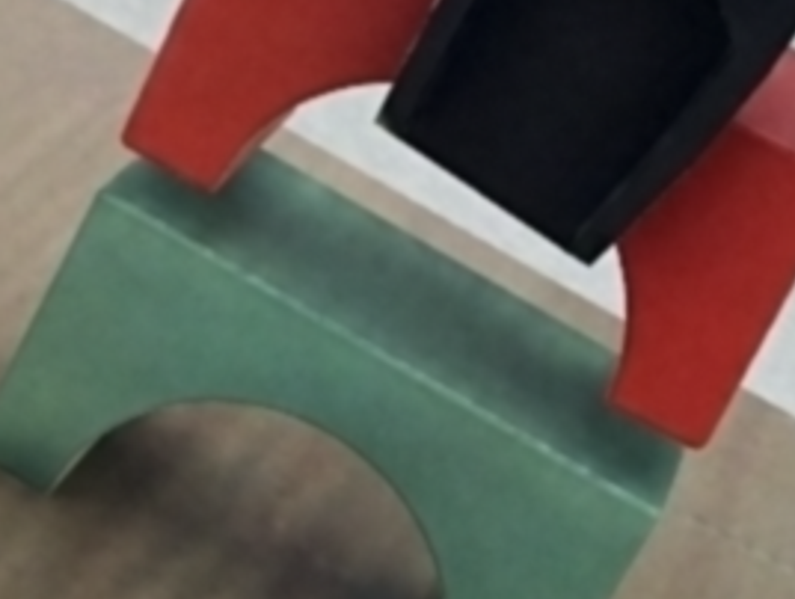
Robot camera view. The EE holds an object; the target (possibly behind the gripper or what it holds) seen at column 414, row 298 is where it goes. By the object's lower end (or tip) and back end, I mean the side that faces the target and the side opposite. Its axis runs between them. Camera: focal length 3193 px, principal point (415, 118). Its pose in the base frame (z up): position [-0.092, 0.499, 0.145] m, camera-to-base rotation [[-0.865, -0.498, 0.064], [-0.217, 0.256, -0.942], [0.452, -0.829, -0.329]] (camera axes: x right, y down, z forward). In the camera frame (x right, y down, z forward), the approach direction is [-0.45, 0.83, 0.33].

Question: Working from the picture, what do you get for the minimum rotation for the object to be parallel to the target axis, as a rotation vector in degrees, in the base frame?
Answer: [1, -2, 0]
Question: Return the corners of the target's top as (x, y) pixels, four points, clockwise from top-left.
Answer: (93, 186), (189, 101), (709, 402), (664, 517)
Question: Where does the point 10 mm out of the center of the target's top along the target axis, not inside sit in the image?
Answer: (462, 212)
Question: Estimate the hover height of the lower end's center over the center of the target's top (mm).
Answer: 6
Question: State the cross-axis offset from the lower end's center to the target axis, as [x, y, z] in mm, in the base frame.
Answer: [0.0, -0.1, 0.0]
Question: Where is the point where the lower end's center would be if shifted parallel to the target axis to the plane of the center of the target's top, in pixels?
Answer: (414, 298)
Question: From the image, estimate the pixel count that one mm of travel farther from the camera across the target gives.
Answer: 4.0
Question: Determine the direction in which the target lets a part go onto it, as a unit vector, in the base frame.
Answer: [0.00, 0.00, -1.00]
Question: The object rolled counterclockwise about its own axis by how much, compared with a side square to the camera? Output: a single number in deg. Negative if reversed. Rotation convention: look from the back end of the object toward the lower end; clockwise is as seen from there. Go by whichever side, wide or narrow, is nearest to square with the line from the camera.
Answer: -3.6
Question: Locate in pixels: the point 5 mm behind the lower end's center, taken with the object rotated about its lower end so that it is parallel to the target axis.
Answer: (465, 206)
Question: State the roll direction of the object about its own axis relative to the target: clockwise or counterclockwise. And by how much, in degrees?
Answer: 0.4 deg clockwise
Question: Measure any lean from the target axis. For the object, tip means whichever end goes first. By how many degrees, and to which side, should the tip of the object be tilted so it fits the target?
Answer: 2.4° to the left
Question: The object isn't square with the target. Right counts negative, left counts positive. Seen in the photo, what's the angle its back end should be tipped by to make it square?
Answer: -2.4°
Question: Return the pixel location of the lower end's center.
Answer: (441, 250)
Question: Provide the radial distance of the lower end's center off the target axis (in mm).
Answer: 0
